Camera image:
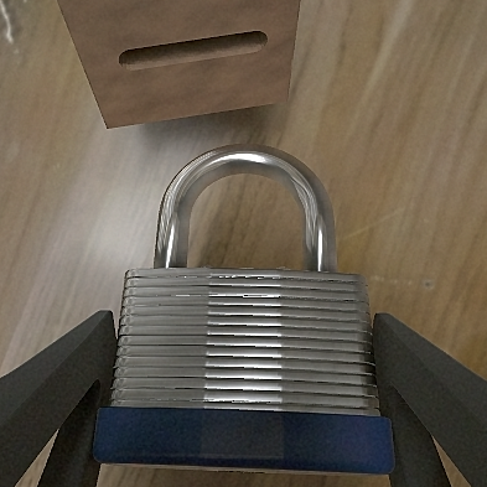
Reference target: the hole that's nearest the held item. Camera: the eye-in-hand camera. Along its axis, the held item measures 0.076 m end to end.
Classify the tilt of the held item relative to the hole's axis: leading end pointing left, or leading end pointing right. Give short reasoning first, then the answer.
Leading end at [246, 145]
50 mm back along its center line: [243, 339]
If it were straight, that would be at [288, 337]
The difference has a component of 44.2 px left
At about 4.63 px/mm, that's 44.2 / 4.63 = 9.5 mm
Its rear end leans asin(9.5 / 50) = 11° that way, so its leading end points right
Answer: Right

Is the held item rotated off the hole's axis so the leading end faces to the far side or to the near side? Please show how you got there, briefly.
If it were straight, the held item would be seen about 58° from end-on
It's seen about 56° from end-on
Its rear end leans 58 - 56 = 2° to the near side, so its leading end points to the far side
Answer: Far side

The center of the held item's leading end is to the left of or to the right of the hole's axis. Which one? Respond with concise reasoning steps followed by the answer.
Leading end at [246, 145], hole at [193, 50]
Gap along the axis ≈ 34.5 mm
Pushed straight in, it lands at [225, 45]
Its miss has a component of 31.9 px right
Scale that way ≈ 3.5 px/mm
Offset = 31.9 / 3.5 = 9.1 mm
Answer: Right

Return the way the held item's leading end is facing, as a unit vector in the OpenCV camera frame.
[0.04, -0.89, 0.46]
